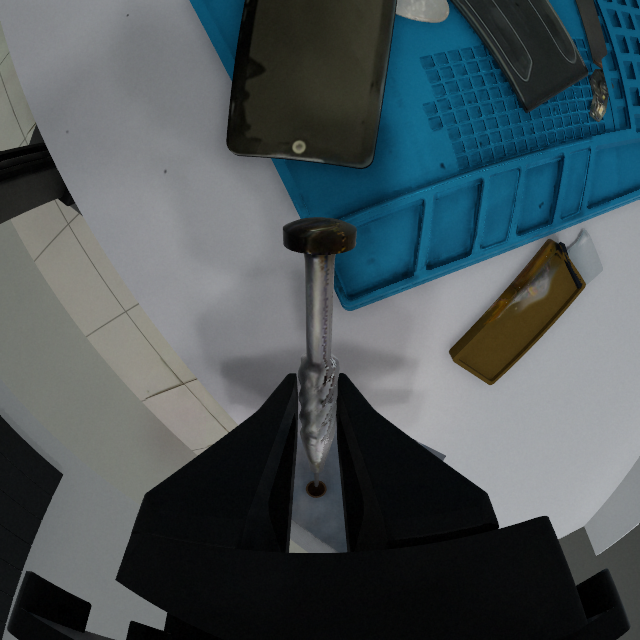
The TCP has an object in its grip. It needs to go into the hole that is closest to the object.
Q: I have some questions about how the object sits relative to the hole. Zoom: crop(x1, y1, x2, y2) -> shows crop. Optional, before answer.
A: crop(270, 440, 370, 540)
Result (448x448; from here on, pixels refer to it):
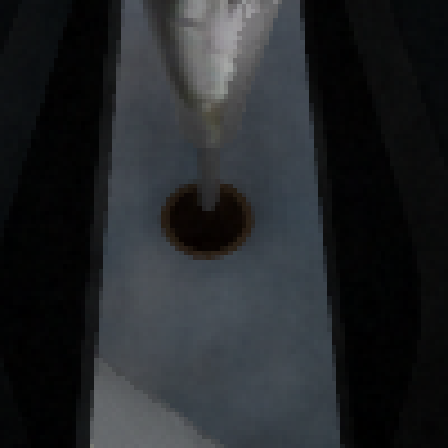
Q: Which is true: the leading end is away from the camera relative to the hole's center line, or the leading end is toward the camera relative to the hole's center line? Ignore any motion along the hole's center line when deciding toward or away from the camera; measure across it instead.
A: Away
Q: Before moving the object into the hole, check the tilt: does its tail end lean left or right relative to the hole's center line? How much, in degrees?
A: Right, 0.1 degrees
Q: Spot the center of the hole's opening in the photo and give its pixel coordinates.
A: [207, 219]
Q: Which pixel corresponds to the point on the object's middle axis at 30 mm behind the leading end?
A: [209, 61]
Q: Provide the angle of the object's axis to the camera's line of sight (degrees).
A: 28.0 degrees
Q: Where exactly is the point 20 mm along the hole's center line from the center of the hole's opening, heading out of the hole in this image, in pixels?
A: [207, 132]
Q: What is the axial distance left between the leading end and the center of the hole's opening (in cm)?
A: 0.07 cm
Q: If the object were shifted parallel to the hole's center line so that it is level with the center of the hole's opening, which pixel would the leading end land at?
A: [208, 205]
